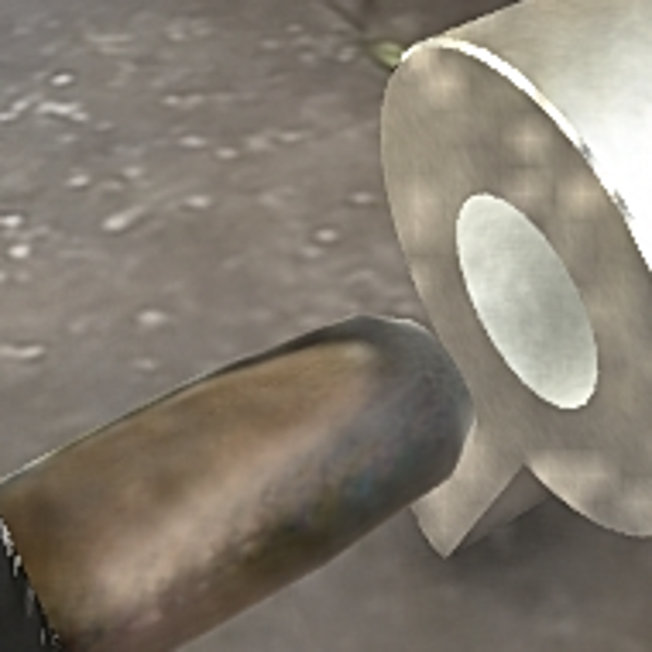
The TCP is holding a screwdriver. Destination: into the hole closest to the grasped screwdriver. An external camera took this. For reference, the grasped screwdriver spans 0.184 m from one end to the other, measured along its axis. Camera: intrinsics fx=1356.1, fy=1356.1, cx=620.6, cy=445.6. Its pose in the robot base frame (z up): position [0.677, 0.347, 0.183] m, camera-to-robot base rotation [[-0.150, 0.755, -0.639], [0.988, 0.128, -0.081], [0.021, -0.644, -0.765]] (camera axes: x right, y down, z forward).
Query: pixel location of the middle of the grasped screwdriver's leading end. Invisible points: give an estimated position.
(445, 375)
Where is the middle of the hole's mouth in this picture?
(524, 305)
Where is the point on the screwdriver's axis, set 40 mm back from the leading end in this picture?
(107, 559)
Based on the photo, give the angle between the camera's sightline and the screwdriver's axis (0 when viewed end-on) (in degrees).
71°
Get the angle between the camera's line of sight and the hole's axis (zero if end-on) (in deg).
66°
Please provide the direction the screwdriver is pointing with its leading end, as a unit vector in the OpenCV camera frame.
[0.78, -0.47, 0.41]
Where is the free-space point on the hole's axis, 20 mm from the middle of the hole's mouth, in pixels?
(367, 387)
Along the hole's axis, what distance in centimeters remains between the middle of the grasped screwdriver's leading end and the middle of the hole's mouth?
0.97 cm
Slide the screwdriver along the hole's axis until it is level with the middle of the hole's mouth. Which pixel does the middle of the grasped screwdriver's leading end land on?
(517, 337)
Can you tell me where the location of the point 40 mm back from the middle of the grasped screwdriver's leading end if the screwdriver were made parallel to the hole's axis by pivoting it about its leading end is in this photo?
(105, 556)
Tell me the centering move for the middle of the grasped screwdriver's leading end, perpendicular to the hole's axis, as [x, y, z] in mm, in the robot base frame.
[1.3, 1.4, 6.4]
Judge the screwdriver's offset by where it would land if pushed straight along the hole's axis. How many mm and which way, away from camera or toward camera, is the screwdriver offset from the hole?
6.1 mm away from the camera.
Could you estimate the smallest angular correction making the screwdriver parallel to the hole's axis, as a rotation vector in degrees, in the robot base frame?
[0, 0, 0]
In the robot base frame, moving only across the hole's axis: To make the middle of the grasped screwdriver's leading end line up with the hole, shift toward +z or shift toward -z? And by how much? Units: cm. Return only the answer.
+z, 0.64 cm
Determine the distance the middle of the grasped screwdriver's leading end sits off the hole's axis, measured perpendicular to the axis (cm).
0.67 cm
